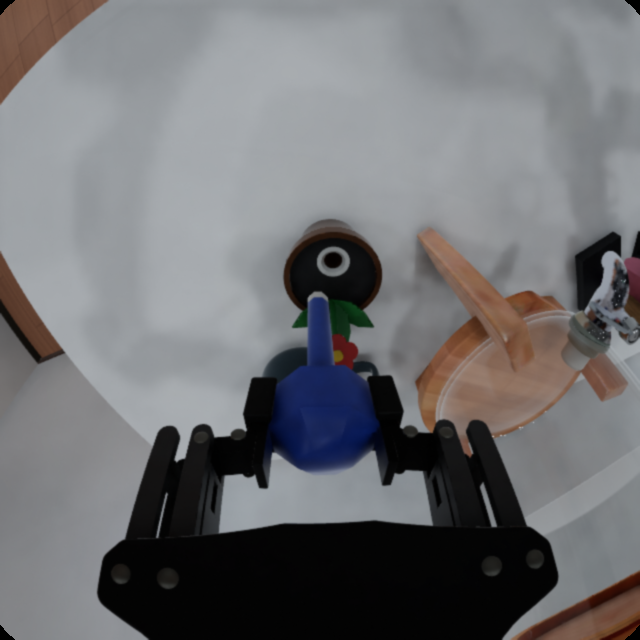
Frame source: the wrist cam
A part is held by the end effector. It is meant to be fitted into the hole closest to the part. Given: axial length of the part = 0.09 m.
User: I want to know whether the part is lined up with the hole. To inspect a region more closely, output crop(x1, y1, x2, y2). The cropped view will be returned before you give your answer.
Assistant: crop(250, 200, 420, 370)
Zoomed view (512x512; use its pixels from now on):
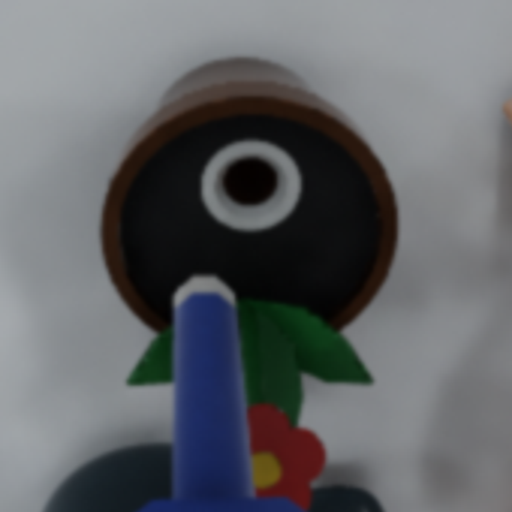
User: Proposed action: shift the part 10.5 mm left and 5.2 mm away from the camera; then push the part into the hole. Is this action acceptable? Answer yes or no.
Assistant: No. That move goes the wrong way. Move the part 10.5 mm right and 5.2 mm away from the camera. Then slide it straight in.
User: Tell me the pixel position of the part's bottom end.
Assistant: [203, 297]
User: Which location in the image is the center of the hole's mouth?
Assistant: [251, 186]
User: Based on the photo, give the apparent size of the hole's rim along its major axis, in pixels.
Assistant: 68
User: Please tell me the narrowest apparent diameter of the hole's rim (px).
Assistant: 61
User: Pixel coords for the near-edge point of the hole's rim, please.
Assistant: [249, 155]
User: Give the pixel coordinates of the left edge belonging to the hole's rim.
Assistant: [217, 188]
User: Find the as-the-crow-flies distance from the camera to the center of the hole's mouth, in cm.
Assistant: 20.4 cm
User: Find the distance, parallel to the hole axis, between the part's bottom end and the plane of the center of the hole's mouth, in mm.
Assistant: 53.9 mm
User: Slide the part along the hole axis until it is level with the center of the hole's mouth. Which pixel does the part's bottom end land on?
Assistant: [201, 168]
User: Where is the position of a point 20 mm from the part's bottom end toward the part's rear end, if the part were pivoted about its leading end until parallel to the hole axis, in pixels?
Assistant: [205, 367]
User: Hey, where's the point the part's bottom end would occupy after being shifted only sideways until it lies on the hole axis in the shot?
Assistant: [267, 319]
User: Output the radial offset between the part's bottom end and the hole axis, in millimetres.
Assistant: 11.7
